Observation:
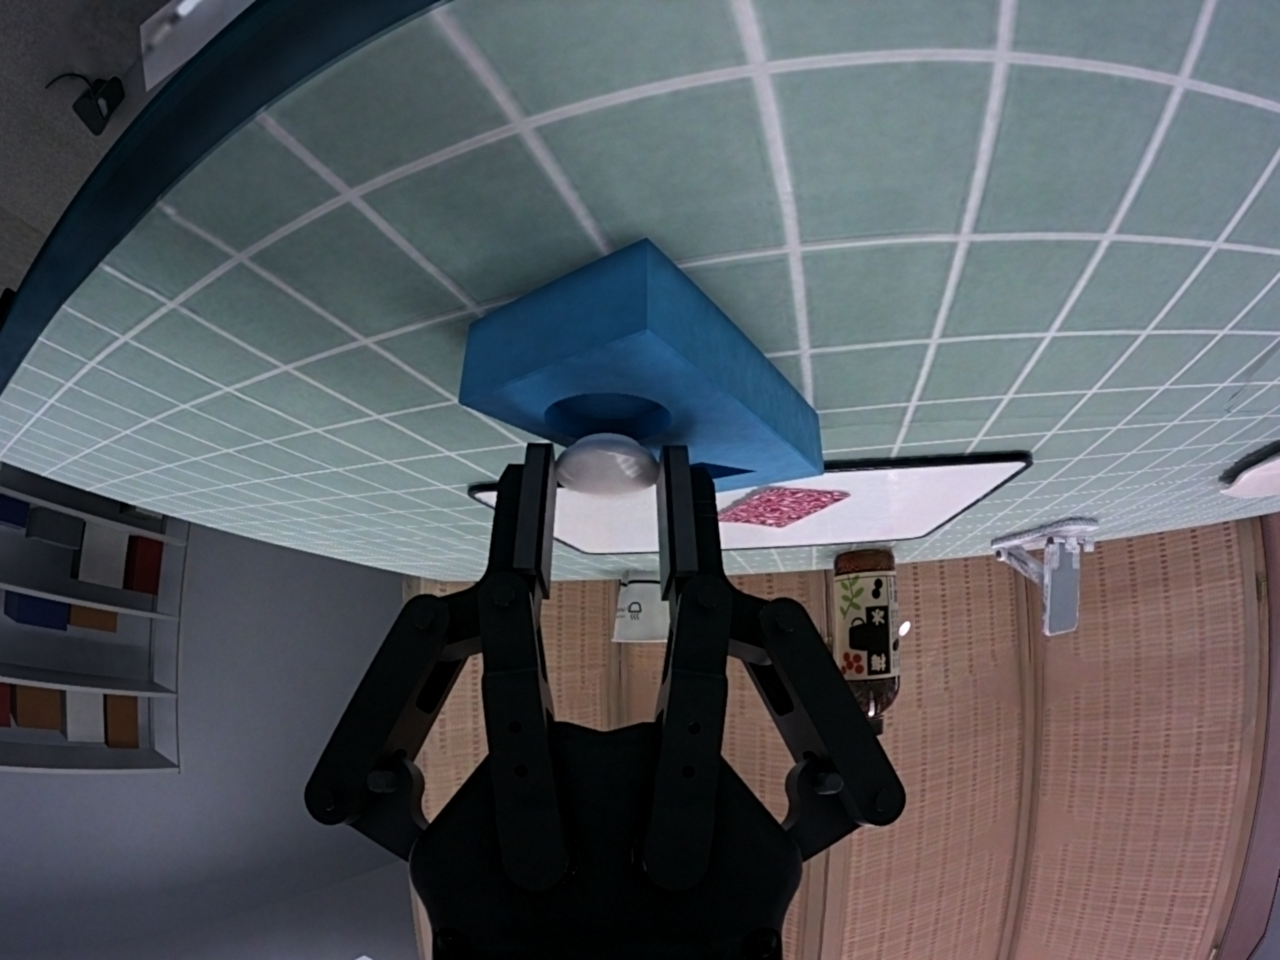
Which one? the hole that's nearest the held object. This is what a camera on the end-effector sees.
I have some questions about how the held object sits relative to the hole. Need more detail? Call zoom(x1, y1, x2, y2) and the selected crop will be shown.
zoom(500, 350, 720, 570)
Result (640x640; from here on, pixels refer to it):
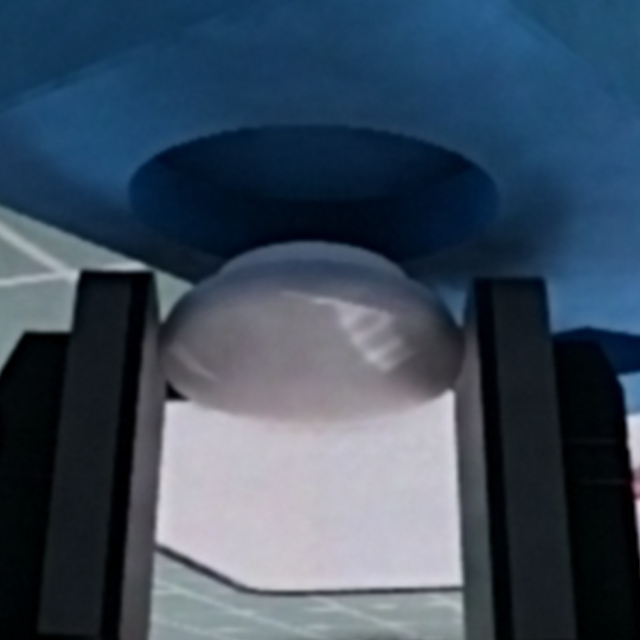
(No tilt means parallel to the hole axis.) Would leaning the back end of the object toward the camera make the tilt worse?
Yes
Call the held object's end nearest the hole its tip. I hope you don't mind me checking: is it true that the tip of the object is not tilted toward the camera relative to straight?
Yes
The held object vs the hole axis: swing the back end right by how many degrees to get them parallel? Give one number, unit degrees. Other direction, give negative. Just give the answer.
-0.4
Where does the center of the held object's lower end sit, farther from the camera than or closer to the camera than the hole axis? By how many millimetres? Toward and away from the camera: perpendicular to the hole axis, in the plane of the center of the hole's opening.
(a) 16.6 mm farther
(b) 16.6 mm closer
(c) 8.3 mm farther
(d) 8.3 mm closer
a
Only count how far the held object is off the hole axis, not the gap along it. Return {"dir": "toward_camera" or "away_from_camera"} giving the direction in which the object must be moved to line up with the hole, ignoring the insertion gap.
{"dir": "toward_camera"}
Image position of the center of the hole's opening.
(313, 203)
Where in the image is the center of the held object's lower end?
(311, 291)
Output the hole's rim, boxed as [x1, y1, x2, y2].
[126, 124, 500, 268]
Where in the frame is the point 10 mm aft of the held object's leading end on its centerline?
(310, 384)
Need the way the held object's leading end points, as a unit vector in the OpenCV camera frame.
[-0.01, -0.91, 0.42]
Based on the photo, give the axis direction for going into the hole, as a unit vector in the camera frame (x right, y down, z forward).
[0.00, -0.96, 0.28]
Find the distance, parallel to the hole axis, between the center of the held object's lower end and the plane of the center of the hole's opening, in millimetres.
2.4 mm
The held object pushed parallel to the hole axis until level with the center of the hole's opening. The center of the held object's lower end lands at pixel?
(312, 268)
